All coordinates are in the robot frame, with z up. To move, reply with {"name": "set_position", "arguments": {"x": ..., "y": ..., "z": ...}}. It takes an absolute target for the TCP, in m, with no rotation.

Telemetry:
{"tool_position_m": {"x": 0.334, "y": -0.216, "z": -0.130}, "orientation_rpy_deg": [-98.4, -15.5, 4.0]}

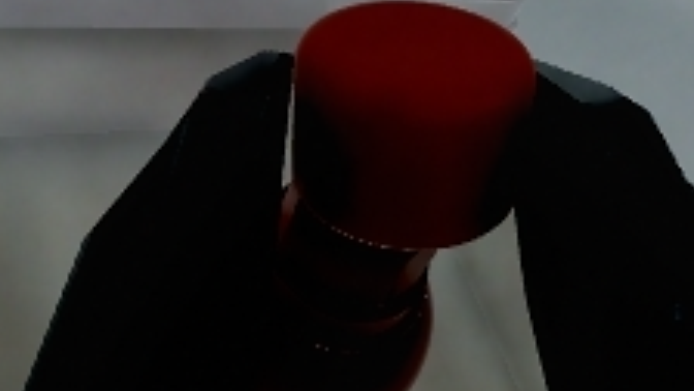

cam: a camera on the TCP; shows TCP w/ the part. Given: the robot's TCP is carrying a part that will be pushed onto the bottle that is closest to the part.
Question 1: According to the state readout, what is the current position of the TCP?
{"x": 0.334, "y": -0.216, "z": -0.130}
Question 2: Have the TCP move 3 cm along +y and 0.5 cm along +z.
{"name": "set_position", "arguments": {"x": 0.334, "y": -0.186, "z": -0.125}}
